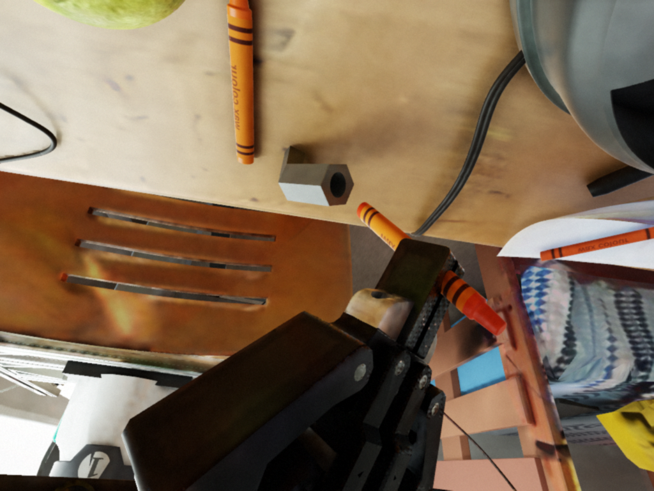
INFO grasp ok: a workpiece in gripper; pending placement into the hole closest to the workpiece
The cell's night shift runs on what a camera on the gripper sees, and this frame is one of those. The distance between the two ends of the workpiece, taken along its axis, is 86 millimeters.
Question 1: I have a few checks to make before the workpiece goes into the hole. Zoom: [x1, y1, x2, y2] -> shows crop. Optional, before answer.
[290, 120, 420, 250]
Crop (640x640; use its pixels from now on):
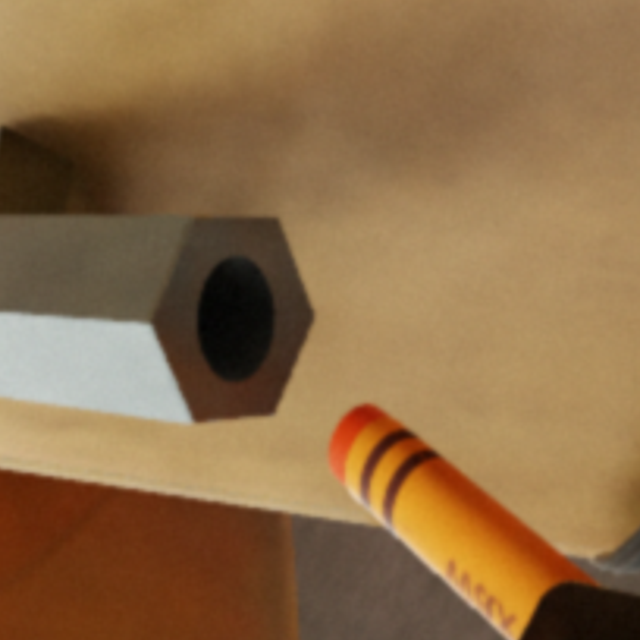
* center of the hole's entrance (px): (236, 319)
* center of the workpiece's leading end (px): (354, 440)
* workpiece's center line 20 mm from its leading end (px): (460, 531)
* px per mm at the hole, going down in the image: 10.6
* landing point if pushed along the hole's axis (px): (330, 437)
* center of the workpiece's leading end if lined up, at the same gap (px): (260, 321)

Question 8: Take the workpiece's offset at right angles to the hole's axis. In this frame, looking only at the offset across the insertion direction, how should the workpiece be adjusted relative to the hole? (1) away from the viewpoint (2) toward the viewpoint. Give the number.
2

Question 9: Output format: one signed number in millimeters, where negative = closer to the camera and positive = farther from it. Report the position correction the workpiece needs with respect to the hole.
-15.2

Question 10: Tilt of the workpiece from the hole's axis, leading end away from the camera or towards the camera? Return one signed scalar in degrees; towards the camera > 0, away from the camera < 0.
-14
